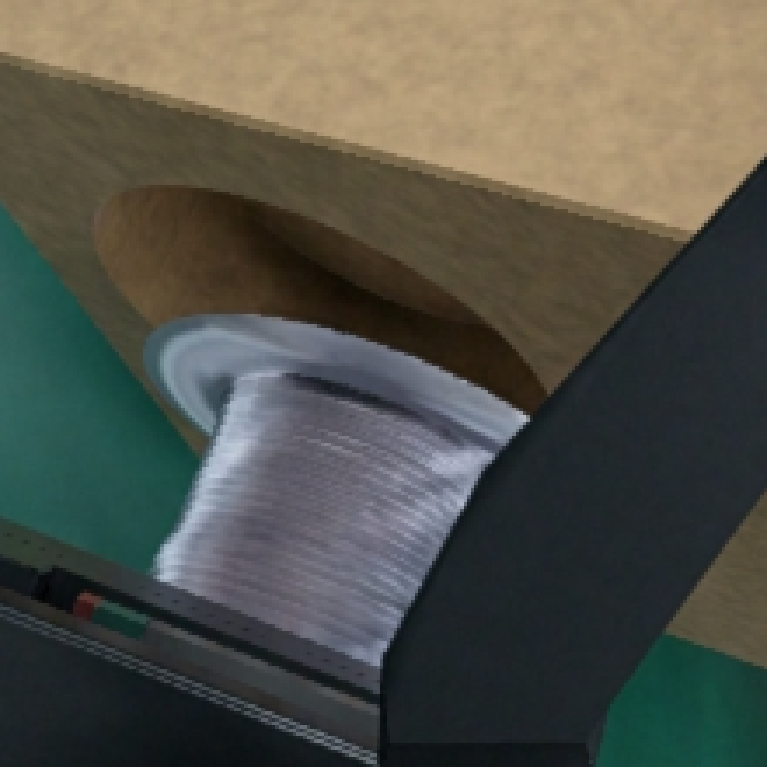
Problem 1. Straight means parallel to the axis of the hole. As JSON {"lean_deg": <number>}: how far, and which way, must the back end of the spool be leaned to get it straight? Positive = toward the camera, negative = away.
{"lean_deg": -1.7}
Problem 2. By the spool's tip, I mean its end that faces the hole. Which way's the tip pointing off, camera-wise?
Away from the camera.
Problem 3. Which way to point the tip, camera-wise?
Toward the camera.
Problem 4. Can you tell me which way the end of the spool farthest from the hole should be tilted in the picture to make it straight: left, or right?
Left
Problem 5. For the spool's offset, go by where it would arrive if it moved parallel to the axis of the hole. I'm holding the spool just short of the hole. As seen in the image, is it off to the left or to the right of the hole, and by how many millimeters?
To the right, 11.7 mm
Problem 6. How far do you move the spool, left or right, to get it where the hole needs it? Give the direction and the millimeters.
11.7 mm left
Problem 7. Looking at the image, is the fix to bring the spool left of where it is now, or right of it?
The fix is to bring it left.
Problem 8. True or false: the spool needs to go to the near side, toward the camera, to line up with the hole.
True
